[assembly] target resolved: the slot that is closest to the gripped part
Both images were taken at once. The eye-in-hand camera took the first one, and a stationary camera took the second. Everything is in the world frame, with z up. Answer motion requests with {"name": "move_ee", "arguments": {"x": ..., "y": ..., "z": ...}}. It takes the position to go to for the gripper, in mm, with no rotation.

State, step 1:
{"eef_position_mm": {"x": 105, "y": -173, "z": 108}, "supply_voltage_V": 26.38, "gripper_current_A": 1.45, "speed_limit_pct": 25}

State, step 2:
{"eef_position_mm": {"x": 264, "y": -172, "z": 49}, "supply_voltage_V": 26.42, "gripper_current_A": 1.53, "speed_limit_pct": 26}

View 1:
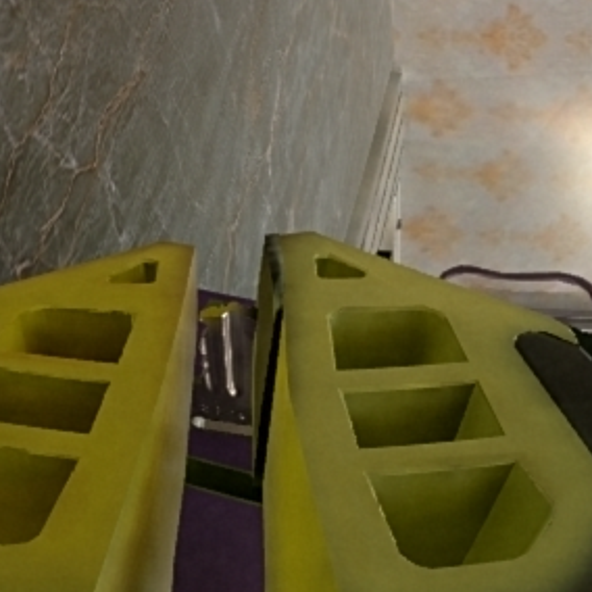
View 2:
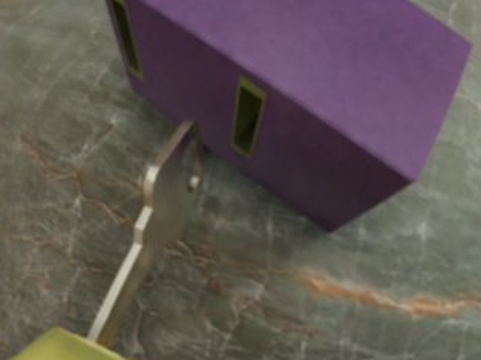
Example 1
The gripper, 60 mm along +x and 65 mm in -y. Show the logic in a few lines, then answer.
Now at {"x": 264, "y": -172, "z": 49}
Move by {"x": 60, "y": -65, "z": 0}
x: 264 + 60 = 324
y: -172 - 65 = -237
z: 49 + 0 = 49
=> {"name": "move_ee", "arguments": {"x": 324, "y": -237, "z": 49}}
